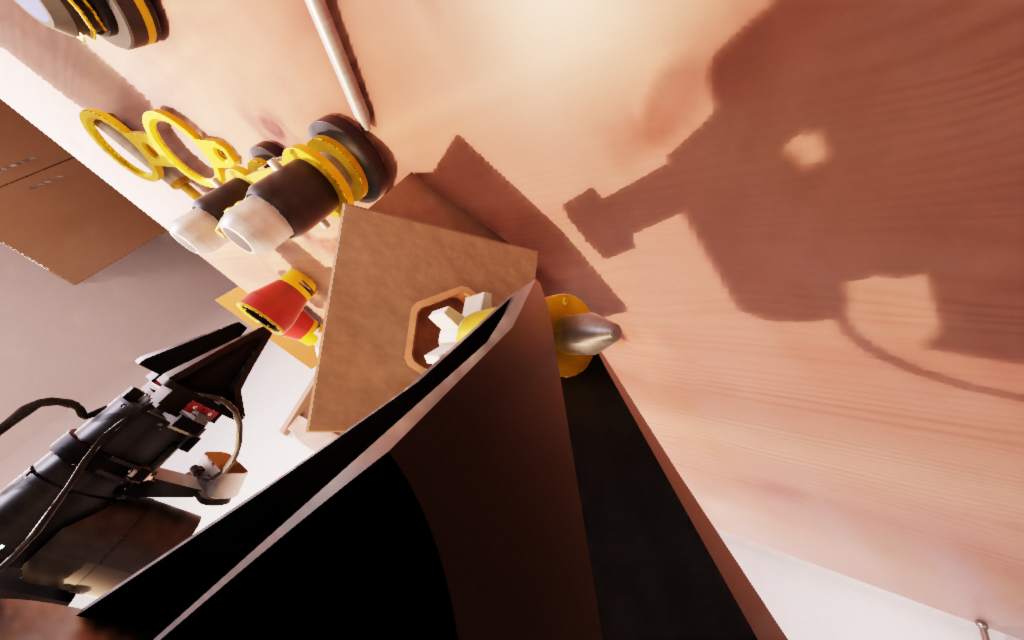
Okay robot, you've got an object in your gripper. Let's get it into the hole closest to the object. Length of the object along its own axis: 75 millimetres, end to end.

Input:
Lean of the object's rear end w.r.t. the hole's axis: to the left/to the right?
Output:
Right

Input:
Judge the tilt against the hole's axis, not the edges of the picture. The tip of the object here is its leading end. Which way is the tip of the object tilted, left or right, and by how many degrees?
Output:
Left, 8 degrees

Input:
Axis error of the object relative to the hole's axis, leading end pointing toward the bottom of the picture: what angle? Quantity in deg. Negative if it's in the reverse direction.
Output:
2
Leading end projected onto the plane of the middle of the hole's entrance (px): [457, 340]
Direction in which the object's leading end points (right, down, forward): [-0.52, 0.08, 0.85]
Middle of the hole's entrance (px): [458, 338]

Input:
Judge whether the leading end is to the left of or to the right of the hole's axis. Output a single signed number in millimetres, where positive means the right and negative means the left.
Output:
0
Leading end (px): [463, 340]
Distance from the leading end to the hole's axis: 1 mm
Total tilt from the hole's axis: 9°
